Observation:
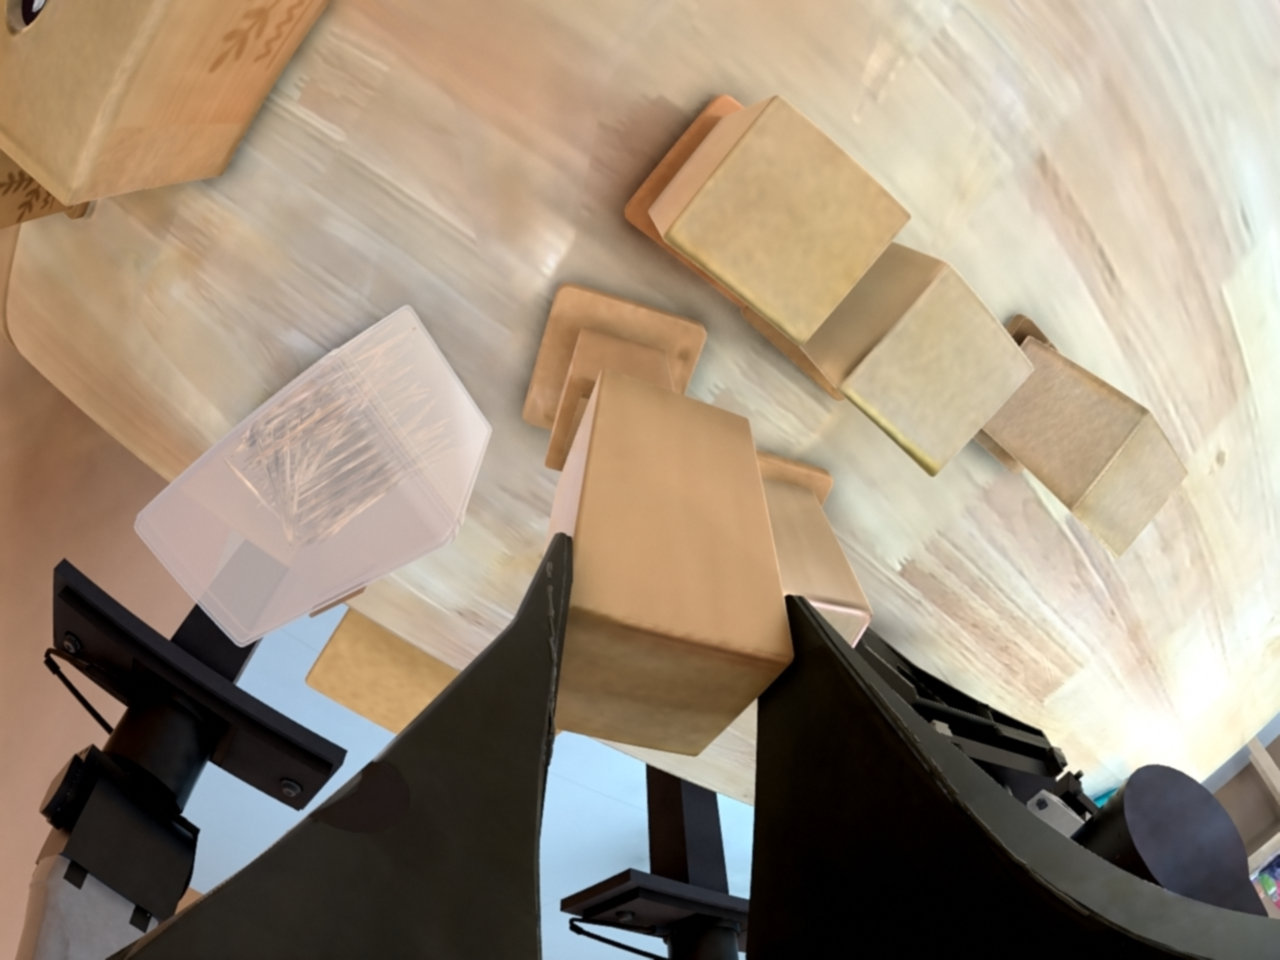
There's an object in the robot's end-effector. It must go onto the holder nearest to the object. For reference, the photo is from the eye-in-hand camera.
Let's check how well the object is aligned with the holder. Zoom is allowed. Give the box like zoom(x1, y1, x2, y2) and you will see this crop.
zoom(400, 240, 910, 750)
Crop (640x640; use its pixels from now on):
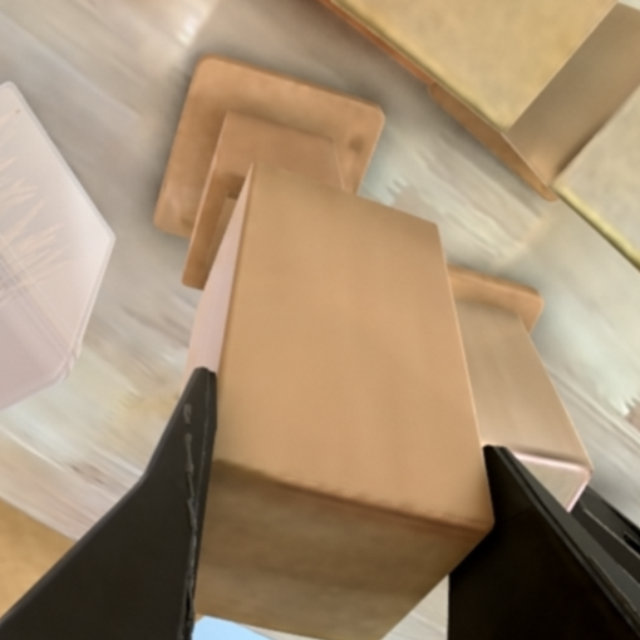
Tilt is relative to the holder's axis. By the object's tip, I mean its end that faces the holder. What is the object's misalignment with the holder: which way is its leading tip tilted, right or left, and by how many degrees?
Right, 3.1 degrees
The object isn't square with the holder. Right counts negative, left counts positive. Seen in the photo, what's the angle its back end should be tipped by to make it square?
-3.1°
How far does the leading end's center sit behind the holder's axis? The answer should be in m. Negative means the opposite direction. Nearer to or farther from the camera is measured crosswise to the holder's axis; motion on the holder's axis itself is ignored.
0.0025
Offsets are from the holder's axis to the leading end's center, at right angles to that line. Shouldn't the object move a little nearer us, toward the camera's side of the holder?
Yes
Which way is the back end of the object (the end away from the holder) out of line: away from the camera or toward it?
Away from the camera
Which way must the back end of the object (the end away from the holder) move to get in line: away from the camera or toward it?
Toward it
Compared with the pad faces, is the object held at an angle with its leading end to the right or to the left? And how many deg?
1.2° left
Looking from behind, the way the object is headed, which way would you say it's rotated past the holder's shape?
Clockwise.
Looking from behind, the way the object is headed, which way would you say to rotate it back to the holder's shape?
Counterclockwise.
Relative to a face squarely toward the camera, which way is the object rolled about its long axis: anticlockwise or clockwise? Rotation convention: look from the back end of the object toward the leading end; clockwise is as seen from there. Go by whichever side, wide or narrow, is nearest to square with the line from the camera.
Clockwise
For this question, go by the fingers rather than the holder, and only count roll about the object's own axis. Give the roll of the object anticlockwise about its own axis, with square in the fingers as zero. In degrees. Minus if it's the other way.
-1.6
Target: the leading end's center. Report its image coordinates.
x=313, y=268
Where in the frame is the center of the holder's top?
x=262, y=247
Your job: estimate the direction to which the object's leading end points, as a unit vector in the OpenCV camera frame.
[0.03, -0.62, 0.79]
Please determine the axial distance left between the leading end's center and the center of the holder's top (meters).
0.0063
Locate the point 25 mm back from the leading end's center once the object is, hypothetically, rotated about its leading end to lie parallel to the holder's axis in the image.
x=318, y=326
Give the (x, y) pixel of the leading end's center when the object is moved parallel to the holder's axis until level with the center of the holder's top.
x=312, y=255
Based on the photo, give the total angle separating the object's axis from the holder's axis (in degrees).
9.3
